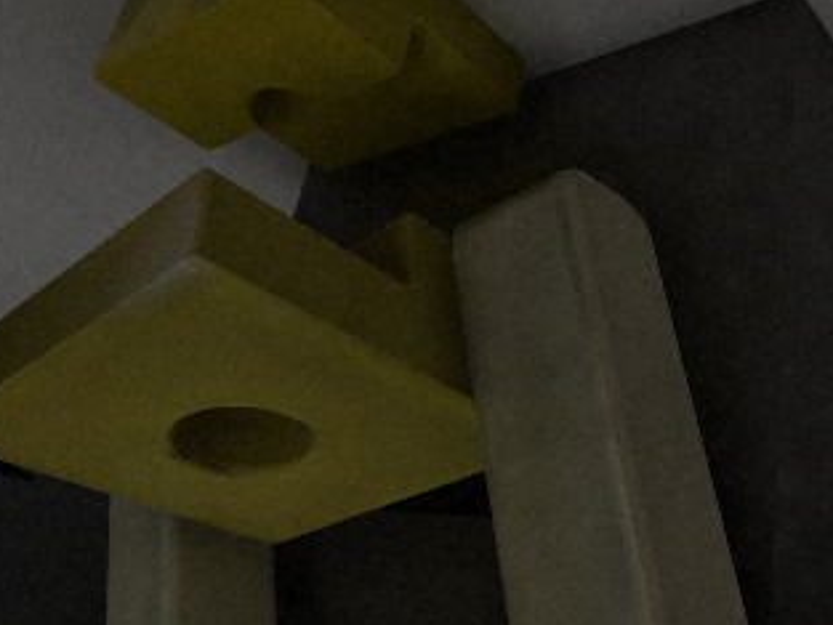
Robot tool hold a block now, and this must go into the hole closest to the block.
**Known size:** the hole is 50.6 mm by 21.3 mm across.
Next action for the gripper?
Turn the block 17° clockwise, as seen from its tail end. Move the block 2.5 mm up in the image. Then slide it straight in.
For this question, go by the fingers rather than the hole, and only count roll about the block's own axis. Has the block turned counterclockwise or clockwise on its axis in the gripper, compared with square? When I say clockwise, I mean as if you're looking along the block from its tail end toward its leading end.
Counterclockwise
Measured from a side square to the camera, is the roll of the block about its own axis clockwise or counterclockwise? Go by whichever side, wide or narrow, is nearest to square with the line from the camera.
Counterclockwise
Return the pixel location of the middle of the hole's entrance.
(465, 440)
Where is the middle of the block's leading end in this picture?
(399, 429)
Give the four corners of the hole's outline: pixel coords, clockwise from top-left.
(363, 379), (627, 360), (607, 526), (332, 506)
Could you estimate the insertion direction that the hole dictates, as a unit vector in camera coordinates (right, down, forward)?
[0.67, 0.44, 0.60]
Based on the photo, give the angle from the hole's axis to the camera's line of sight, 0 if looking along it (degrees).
44
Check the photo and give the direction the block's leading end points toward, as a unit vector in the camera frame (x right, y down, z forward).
[0.68, 0.43, 0.59]
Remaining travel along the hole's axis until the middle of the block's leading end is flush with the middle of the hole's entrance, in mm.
12.5 mm
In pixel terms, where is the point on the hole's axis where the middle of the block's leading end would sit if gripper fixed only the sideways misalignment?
(407, 412)
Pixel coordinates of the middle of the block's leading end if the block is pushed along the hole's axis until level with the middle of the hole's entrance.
(458, 457)
